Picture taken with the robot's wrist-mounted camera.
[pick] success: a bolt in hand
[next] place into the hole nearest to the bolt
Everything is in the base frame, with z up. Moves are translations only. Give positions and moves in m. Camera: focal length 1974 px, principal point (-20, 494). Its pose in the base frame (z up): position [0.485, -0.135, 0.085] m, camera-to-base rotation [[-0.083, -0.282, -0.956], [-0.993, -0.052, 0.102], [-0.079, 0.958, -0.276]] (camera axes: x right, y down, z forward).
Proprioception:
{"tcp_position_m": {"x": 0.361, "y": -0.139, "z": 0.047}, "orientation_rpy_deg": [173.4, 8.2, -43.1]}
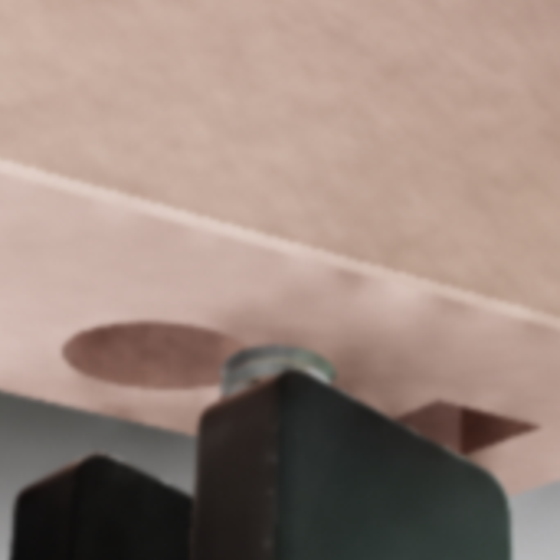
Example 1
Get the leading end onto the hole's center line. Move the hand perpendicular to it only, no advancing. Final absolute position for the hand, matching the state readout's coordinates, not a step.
{"x": 0.361, "y": -0.131, "z": 0.047}
